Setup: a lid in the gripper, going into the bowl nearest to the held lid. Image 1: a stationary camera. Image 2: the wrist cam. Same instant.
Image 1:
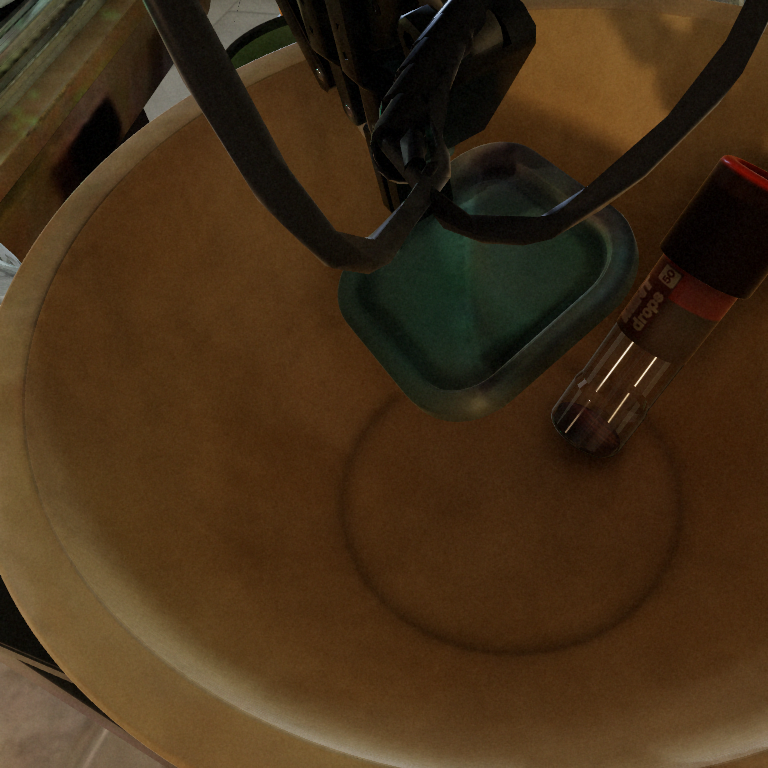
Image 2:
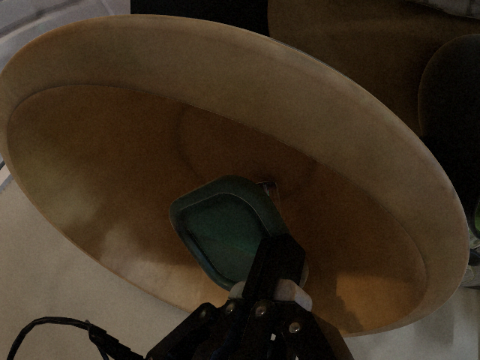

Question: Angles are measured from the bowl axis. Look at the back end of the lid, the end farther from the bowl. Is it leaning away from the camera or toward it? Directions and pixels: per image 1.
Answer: Toward it

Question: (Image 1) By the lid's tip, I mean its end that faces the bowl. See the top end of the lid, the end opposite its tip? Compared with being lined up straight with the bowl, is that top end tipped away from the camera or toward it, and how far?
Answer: Toward the camera, 11.8 degrees.

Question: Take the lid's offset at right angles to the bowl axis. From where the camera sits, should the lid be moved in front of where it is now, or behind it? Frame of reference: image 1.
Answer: in front

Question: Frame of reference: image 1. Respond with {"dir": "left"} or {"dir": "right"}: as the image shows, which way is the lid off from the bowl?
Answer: {"dir": "left"}

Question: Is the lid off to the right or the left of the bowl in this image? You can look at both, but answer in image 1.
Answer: The left

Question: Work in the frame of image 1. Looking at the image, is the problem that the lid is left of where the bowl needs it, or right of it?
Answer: It's left of it.

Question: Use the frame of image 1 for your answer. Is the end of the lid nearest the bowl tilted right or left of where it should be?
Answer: right

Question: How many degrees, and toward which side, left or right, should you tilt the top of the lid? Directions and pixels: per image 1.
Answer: 17.9 degrees, right
